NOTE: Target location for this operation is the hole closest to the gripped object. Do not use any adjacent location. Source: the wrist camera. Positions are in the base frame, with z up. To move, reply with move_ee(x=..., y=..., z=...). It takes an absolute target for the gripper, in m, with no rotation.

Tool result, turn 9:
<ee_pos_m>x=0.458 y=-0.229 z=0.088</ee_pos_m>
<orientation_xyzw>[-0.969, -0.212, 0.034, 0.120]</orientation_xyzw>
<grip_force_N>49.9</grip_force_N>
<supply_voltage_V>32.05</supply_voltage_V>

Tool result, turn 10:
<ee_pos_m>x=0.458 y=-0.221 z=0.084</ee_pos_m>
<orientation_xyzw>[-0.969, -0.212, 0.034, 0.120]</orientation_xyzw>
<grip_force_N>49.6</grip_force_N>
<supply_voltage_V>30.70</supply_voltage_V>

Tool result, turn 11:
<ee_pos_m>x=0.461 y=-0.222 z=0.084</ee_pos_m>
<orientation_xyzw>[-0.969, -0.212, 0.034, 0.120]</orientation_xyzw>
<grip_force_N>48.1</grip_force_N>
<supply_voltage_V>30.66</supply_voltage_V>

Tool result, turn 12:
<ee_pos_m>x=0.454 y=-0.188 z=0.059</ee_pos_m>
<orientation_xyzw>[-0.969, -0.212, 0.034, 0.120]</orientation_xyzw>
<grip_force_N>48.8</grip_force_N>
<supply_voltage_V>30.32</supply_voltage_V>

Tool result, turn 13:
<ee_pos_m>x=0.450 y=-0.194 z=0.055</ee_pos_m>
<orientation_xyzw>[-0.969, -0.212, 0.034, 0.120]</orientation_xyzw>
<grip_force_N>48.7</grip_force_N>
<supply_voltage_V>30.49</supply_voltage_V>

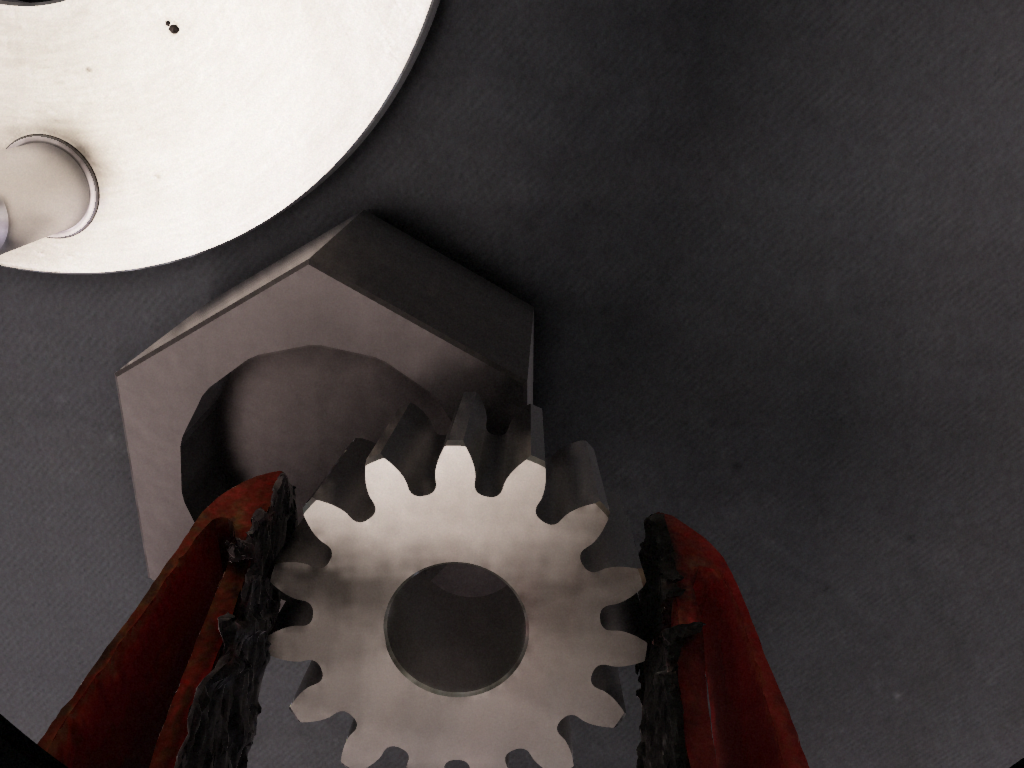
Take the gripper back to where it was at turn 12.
move_ee(x=0.454, y=-0.188, z=0.059)
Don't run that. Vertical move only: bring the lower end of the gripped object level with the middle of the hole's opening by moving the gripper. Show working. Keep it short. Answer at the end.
Now at x=0.450 y=-0.194 z=0.055
Move by x=0.000 y=0.000 z=-0.013
x: 0.450 + 0.000 = 0.450
y: -0.194 + 0.000 = -0.194
z: 0.055 - 0.013 = 0.042
Answer: move_ee(x=0.450, y=-0.194, z=0.042)
